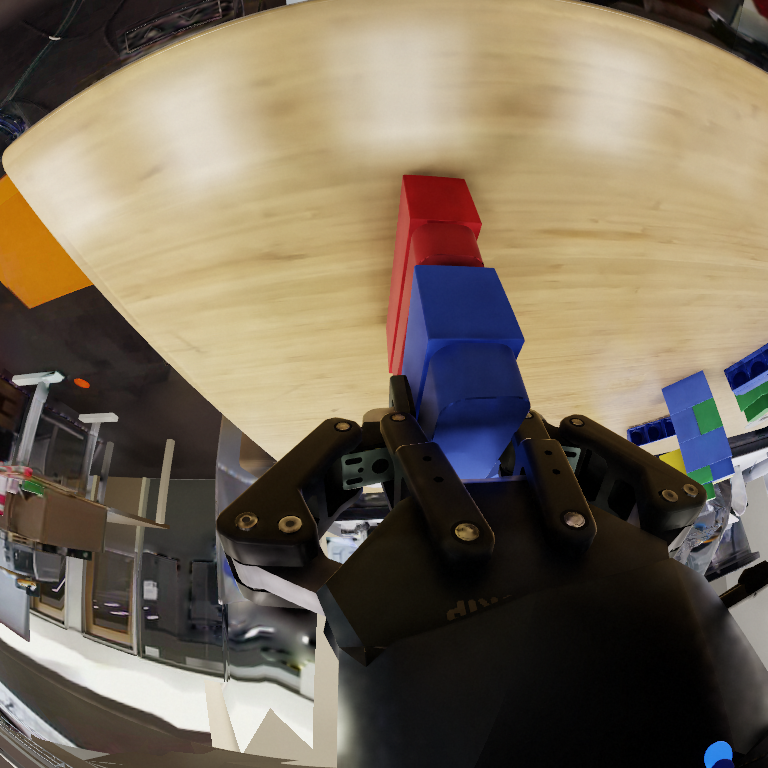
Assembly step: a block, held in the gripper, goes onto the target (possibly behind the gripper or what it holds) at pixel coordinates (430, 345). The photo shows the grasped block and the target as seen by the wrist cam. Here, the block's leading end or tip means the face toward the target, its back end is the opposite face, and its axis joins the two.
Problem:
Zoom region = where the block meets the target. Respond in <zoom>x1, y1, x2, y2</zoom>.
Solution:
<zoom>290, 150, 660, 520</zoom>
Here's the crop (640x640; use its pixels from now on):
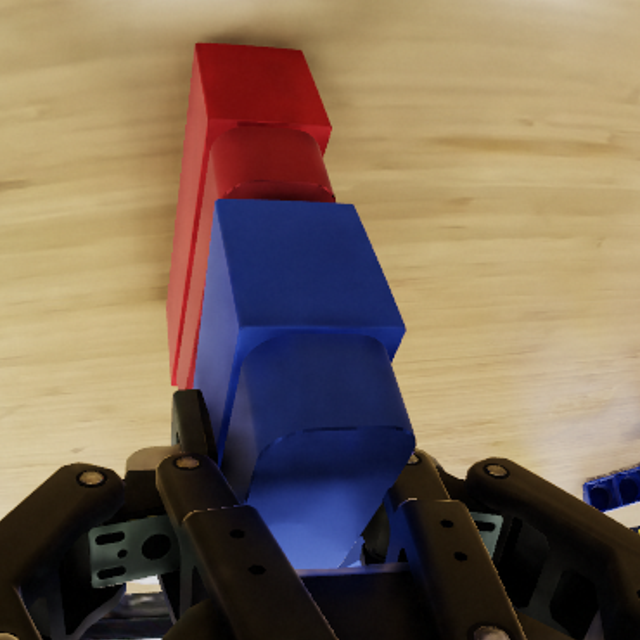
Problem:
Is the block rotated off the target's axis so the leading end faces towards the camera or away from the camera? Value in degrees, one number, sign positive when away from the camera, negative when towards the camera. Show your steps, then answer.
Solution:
If it were straight, the block would be seen about 60° from end-on
It's seen about 52° from end-on
Its back end leans 60 - 52 = 8° towards the camera, so its leading end points away from the camera
Final answer: +8
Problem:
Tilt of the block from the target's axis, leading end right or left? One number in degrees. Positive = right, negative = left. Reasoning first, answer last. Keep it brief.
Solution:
Leading end at (247, 385)
30 mm back along its center line: (263, 476)
If it were straight, that would be at (259, 484)
The difference has a component of 4.2 px right
At about 3.85 px/mm, that's 4.2 / 3.85 = 1.1 mm
Its back end leans asin(1.1 / 30) = 2° that way, so its leading end points left
Final answer: -2
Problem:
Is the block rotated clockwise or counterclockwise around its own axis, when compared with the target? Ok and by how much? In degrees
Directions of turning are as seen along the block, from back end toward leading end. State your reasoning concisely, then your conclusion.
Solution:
Across its leading end, its midline runs from (192, 386) to (300, 384)
Matched to the target, that would run from (192, 385) to (300, 384)
So it's rolled about 1° counterclockwise
Final answer: 1 deg counterclockwise
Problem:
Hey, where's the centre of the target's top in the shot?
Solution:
(242, 338)
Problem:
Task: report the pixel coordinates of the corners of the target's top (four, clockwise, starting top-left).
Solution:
(221, 178), (346, 185), (252, 430), (177, 432)
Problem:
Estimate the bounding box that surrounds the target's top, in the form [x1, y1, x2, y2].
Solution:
[177, 178, 346, 432]
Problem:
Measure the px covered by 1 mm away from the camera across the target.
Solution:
1.9
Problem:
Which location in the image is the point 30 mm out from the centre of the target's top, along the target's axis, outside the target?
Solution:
(253, 429)
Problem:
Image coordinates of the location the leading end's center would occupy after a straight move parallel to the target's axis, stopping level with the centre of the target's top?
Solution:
(241, 338)
